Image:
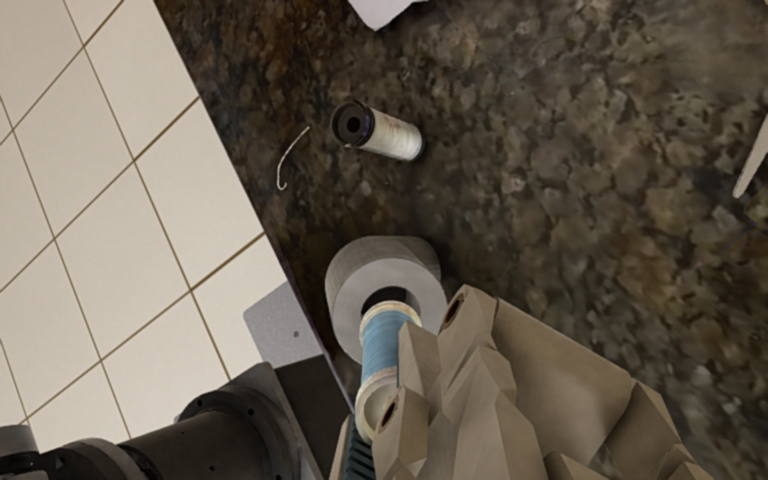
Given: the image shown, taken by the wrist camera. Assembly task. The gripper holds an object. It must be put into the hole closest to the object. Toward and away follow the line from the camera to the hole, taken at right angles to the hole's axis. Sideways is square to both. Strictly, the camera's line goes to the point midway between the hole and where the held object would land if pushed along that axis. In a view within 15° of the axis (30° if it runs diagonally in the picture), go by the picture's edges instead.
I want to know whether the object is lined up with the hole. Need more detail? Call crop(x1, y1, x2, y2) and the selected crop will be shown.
crop(280, 190, 520, 430)
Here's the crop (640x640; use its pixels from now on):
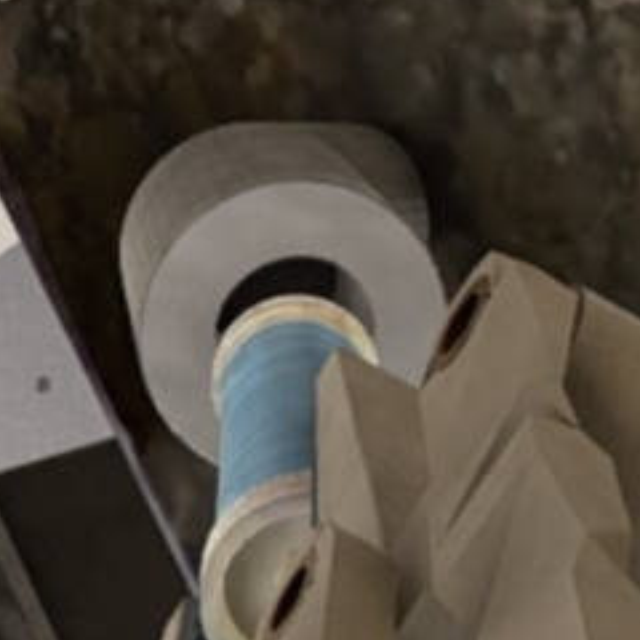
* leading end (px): (294, 371)
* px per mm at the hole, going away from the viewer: 6.6
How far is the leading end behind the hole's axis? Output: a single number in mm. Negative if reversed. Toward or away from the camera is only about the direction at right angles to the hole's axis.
-6.1
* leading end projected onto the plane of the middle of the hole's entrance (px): (261, 305)
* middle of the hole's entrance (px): (295, 333)
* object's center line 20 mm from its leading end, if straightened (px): (323, 428)
